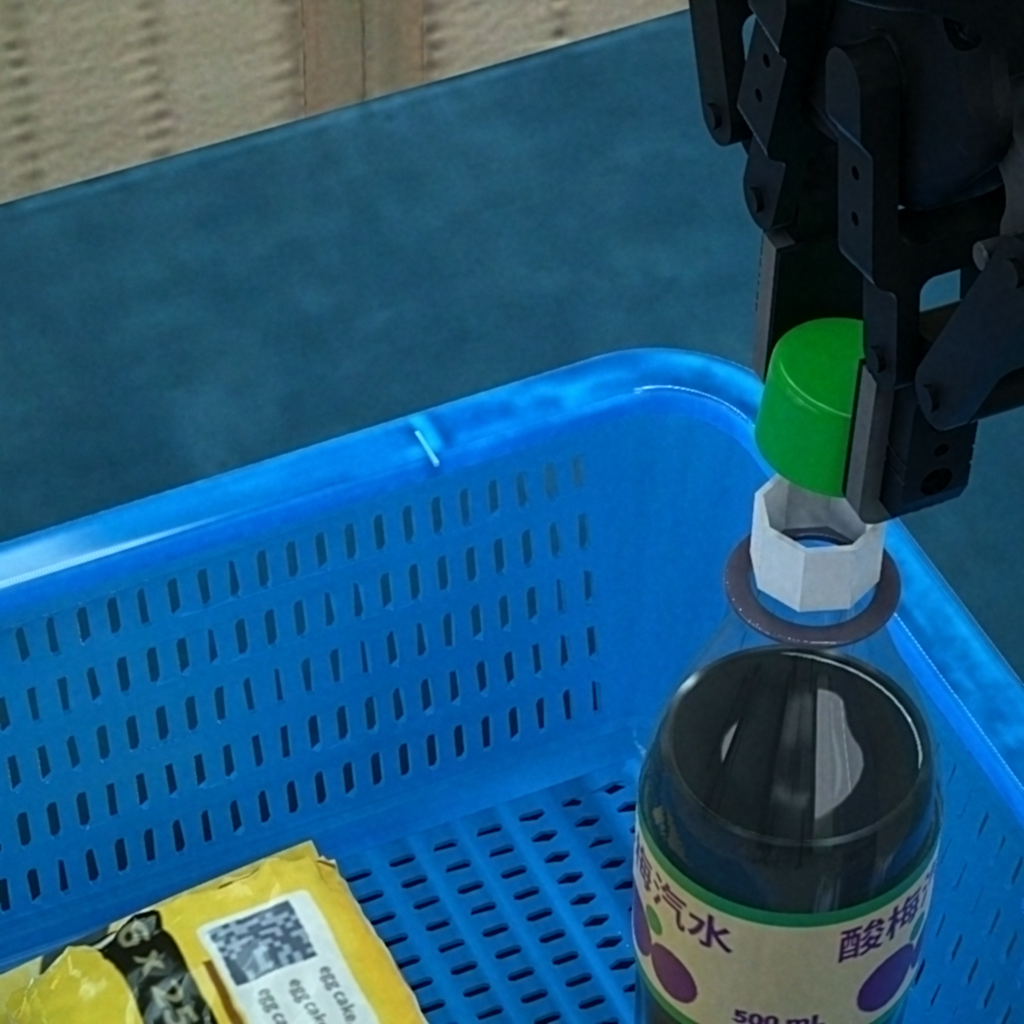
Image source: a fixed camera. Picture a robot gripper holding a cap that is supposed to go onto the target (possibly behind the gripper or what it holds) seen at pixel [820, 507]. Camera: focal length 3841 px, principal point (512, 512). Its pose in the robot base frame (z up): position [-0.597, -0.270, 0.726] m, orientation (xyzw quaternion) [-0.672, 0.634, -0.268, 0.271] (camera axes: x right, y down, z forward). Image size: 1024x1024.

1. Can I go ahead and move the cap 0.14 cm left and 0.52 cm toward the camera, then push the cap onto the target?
No. Tilt the cap's tail end 7° left and 4° toward the camera, pivoting on its lower end. Then make that move, and guide it straight on.

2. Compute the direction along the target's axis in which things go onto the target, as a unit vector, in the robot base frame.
[0.00, 0.00, -1.00]

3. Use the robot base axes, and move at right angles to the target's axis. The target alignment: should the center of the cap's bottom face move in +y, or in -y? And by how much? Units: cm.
+y, 0.19 cm

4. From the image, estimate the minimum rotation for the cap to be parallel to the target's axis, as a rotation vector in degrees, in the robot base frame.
[-7, -4, 0]

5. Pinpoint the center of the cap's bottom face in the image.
(834, 443)

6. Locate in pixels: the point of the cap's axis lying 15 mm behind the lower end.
(850, 382)

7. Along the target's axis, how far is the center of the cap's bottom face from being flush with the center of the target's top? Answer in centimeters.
1.20 cm

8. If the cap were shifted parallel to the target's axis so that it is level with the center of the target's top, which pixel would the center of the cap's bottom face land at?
(829, 489)
